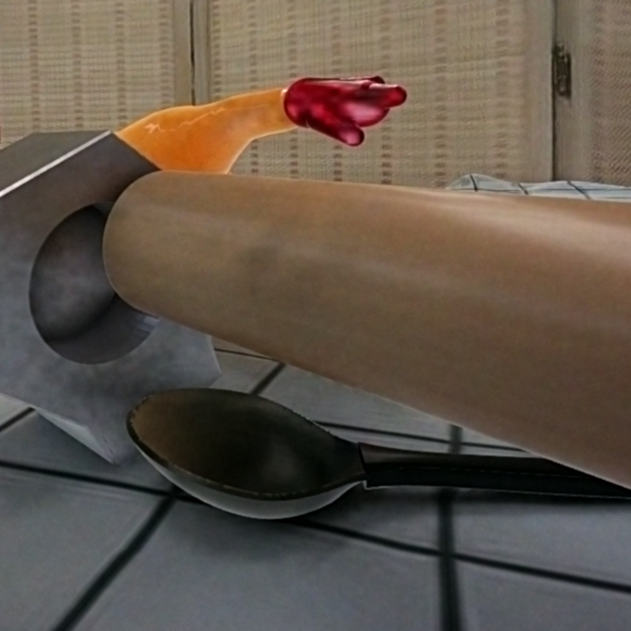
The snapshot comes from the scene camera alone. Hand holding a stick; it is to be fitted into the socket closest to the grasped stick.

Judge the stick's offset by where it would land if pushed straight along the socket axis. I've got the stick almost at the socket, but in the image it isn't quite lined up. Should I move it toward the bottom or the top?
bottom
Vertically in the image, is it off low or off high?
High
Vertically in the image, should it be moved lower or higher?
Lower
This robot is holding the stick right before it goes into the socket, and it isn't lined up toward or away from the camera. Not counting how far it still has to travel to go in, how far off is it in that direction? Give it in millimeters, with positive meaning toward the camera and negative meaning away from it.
-7 mm
